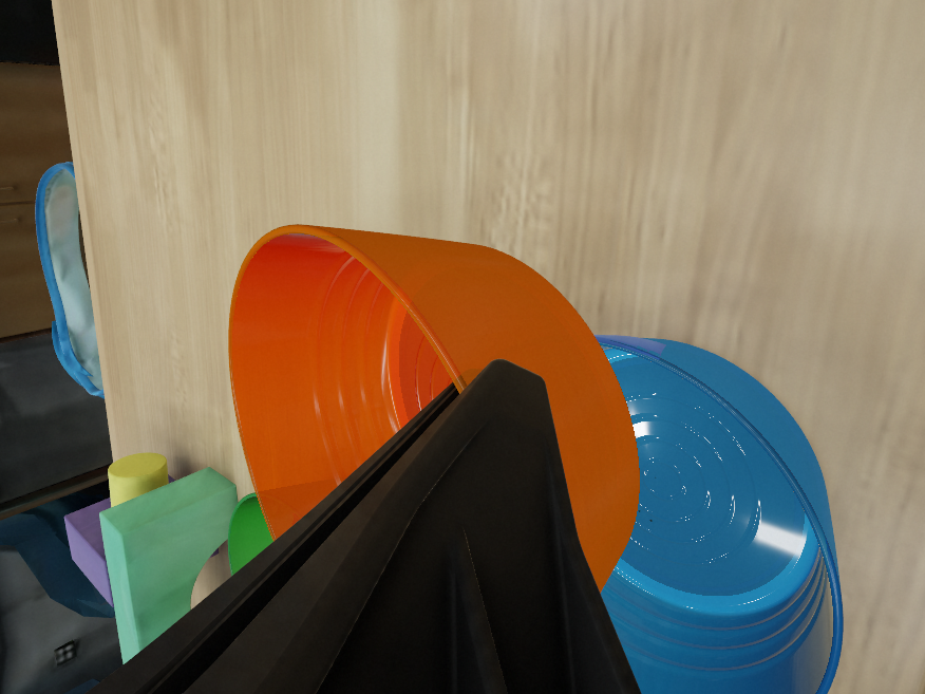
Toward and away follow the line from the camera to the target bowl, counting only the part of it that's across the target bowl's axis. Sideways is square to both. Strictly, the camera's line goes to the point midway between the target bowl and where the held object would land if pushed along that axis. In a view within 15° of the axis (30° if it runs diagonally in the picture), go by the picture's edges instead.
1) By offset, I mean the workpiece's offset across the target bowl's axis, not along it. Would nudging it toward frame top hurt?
Yes

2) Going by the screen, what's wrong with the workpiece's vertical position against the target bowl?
It's high

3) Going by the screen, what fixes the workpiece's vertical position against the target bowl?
Bring it lower

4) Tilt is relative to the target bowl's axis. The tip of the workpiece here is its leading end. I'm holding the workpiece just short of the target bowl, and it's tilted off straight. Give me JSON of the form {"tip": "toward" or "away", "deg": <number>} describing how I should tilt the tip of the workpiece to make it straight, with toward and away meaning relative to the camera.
{"tip": "away", "deg": 8}

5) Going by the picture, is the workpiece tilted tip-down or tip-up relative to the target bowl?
tip-down
